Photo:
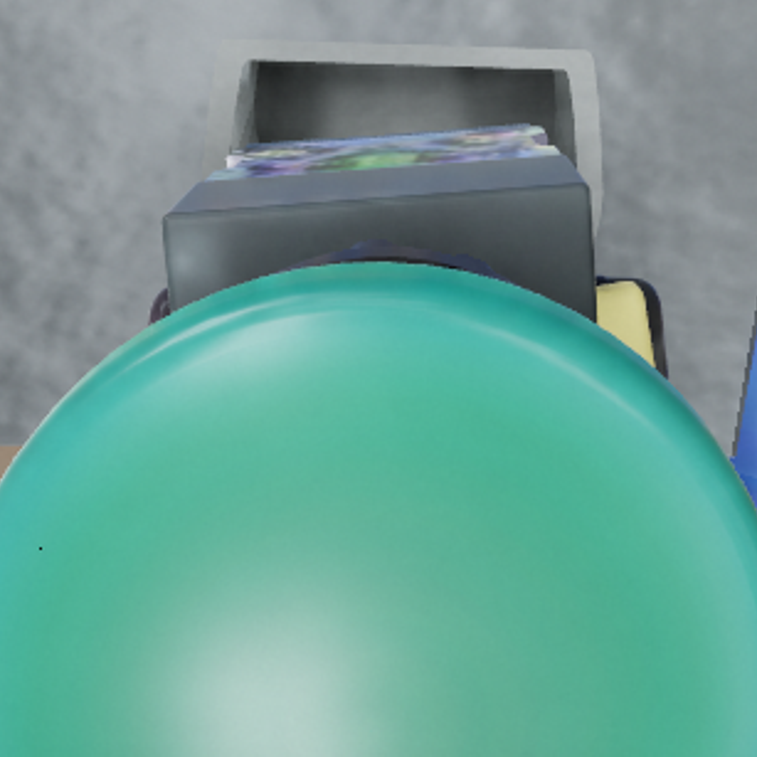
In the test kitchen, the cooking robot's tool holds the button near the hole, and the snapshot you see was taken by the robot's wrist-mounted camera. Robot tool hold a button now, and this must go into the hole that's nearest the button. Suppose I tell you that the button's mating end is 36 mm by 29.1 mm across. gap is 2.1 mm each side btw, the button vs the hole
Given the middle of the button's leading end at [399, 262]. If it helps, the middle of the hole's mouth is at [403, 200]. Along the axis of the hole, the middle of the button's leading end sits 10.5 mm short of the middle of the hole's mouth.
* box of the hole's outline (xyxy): [221, 59, 590, 327]
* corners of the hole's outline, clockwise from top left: [221, 59], [590, 70], [565, 327], [231, 320]
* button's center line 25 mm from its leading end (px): [394, 334]
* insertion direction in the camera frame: [-0.03, -0.40, 0.91]
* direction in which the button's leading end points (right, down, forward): [-0.04, -0.14, 0.99]
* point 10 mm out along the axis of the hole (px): [401, 243]
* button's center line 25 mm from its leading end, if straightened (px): [394, 406]
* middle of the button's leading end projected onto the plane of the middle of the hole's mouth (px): [400, 215]
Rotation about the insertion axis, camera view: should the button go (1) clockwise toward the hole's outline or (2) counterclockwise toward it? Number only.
1
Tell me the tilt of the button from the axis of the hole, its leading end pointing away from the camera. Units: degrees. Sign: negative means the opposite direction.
16
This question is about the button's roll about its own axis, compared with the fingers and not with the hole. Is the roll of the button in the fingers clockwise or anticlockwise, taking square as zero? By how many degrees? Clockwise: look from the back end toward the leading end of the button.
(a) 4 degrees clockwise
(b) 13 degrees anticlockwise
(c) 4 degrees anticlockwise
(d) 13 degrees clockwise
c
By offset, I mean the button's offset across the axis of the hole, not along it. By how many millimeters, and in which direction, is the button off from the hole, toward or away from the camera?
2 mm away from the camera
